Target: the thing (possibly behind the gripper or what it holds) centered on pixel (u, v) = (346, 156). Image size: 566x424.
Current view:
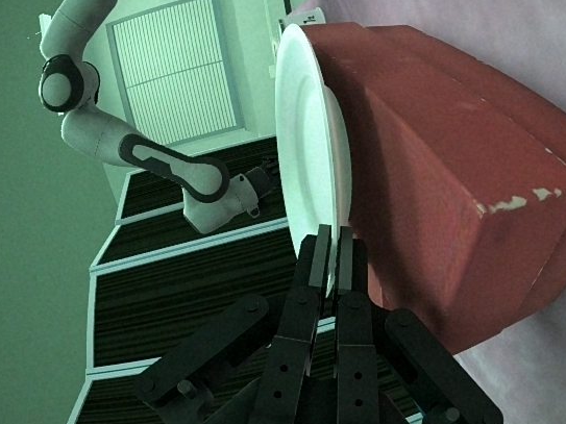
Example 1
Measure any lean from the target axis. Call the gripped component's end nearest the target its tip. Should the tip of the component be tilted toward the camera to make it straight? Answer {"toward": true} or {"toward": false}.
{"toward": true}

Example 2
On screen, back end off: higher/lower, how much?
Higher, 7°

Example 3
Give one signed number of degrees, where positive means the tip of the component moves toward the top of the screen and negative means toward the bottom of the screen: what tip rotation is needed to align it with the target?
7

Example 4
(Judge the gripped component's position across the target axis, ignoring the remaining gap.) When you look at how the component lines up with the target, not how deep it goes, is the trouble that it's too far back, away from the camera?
Yes

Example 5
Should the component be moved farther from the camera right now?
No

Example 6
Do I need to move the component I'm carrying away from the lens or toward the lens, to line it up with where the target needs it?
I need to move it toward the lens.
